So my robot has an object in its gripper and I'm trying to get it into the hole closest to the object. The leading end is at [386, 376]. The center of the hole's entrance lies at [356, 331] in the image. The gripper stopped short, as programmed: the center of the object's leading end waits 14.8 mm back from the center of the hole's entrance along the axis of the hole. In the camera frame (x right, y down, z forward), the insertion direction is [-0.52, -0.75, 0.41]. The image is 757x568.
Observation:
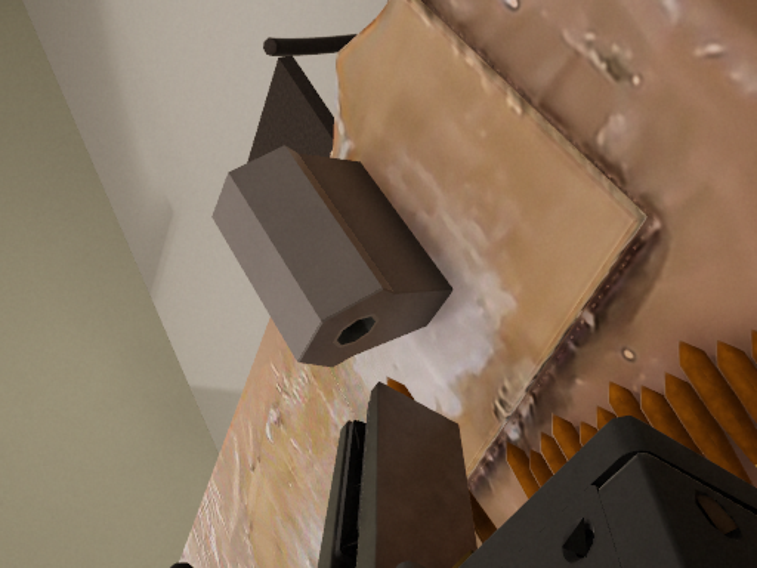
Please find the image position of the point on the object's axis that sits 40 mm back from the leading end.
[469, 503]
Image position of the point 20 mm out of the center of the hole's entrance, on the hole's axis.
[393, 388]
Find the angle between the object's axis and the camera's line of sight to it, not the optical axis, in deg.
78°
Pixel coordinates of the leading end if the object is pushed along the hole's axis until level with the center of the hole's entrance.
[359, 334]
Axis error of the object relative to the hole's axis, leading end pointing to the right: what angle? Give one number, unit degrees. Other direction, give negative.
0
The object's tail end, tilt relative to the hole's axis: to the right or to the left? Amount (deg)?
0°
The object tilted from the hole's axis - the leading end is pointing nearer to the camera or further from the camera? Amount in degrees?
Nearer, 6°
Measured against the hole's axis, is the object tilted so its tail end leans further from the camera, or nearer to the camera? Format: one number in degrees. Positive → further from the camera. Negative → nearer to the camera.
6
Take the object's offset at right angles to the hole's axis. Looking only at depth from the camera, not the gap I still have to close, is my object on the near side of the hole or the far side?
It's on the far side.
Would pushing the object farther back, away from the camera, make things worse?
Yes
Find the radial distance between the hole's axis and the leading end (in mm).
3.3 mm
